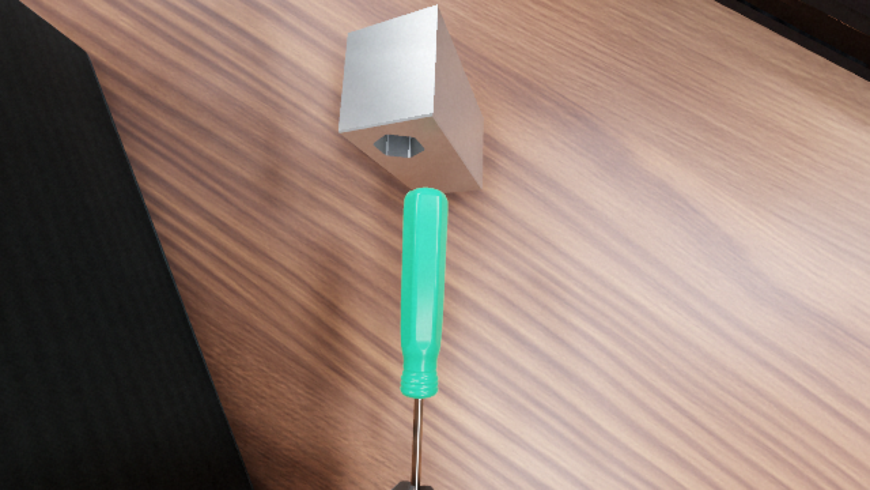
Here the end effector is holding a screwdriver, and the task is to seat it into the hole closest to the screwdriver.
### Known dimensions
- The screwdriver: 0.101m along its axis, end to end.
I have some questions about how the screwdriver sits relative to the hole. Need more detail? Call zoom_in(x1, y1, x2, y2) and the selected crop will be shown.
zoom_in(300, 90, 560, 350)
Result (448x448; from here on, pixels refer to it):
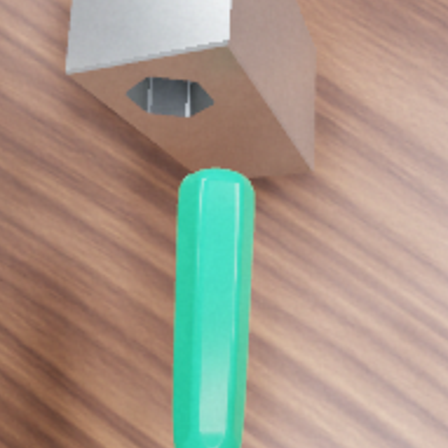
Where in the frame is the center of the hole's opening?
(170, 98)
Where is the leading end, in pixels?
(217, 172)
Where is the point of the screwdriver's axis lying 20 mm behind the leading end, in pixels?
(212, 302)
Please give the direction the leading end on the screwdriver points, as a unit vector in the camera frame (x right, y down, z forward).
[0.03, -0.99, 0.13]
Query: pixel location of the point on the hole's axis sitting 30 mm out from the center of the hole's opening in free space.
(159, 282)
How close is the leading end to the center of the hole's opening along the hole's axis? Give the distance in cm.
1.3 cm
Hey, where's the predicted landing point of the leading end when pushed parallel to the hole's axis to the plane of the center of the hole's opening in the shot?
(221, 94)
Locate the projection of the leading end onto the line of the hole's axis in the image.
(165, 175)
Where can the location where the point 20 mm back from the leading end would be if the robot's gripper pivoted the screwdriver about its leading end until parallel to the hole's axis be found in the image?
(212, 302)
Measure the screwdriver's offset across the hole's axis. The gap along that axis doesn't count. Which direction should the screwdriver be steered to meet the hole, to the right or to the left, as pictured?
It should be steered to the left.
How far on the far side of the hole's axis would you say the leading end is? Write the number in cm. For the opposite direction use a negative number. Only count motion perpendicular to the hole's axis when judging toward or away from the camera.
-0.3
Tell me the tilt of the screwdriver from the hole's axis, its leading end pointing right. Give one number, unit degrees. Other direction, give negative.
0
